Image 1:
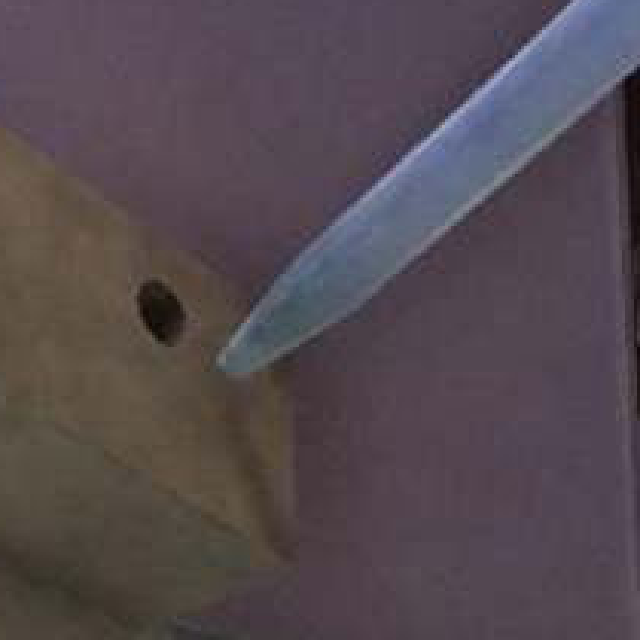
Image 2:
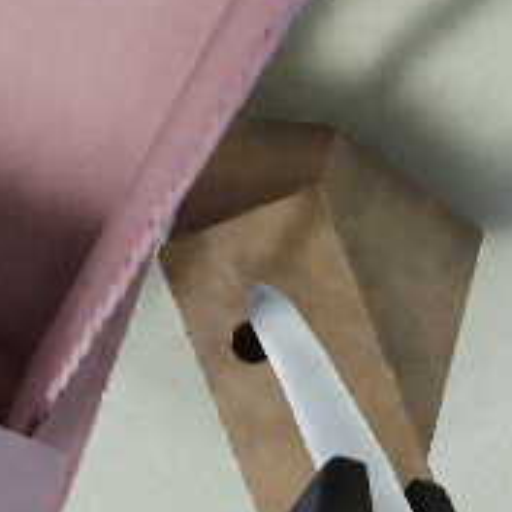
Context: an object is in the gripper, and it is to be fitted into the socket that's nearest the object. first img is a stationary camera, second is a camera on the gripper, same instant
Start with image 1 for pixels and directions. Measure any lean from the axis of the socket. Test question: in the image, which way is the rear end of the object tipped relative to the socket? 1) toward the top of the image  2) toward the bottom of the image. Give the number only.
1
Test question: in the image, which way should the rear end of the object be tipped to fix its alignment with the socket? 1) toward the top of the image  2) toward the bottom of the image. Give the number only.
2
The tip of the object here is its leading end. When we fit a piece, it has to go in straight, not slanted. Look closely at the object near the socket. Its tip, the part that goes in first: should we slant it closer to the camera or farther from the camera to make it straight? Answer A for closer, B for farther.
A
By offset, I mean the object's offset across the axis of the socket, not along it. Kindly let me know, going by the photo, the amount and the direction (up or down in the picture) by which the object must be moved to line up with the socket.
Up, 7 mm
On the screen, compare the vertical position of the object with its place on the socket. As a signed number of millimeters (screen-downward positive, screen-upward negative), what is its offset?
+7 mm
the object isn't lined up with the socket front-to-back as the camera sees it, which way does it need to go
forward, toward the camera
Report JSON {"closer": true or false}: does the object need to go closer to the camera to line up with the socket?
{"closer": true}
